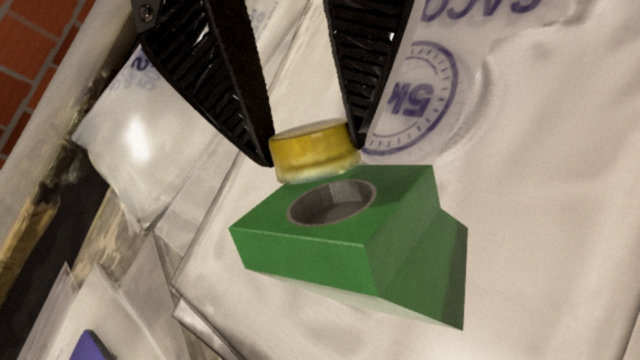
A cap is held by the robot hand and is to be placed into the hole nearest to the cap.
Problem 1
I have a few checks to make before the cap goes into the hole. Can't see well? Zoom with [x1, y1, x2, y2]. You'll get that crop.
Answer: [230, 90, 410, 270]
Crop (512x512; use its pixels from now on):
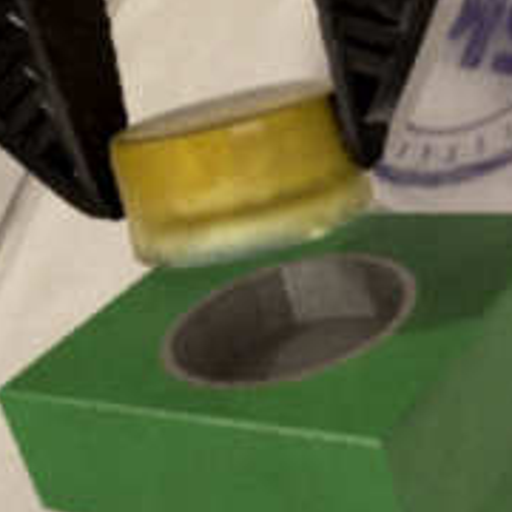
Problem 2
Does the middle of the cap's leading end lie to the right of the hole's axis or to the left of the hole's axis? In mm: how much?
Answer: left, 0.4 mm
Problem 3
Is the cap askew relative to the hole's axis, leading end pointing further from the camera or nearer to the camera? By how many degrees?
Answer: nearer, 8.5°
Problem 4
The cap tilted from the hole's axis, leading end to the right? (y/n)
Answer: no
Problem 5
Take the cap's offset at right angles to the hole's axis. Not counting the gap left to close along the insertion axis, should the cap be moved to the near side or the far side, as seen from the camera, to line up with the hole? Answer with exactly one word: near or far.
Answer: far
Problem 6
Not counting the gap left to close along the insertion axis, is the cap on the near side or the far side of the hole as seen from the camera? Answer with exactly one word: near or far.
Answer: near
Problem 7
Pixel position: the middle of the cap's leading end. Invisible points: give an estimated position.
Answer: (255, 225)
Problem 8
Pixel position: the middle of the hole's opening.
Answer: (286, 316)
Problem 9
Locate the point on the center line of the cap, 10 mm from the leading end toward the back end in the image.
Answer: (233, 140)
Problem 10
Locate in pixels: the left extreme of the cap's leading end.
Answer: (134, 256)
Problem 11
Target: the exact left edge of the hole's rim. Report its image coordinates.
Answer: (170, 351)
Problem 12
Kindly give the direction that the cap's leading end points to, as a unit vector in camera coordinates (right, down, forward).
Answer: [0.24, 0.94, 0.24]
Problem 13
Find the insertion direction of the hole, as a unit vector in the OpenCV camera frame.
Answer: [0.27, 0.88, 0.38]
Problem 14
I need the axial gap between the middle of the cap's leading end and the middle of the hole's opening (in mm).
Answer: 12.8 mm
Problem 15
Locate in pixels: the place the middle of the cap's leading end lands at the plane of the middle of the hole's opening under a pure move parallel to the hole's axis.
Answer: (285, 323)
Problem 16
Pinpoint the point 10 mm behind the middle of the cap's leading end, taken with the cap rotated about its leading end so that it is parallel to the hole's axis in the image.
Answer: (230, 144)
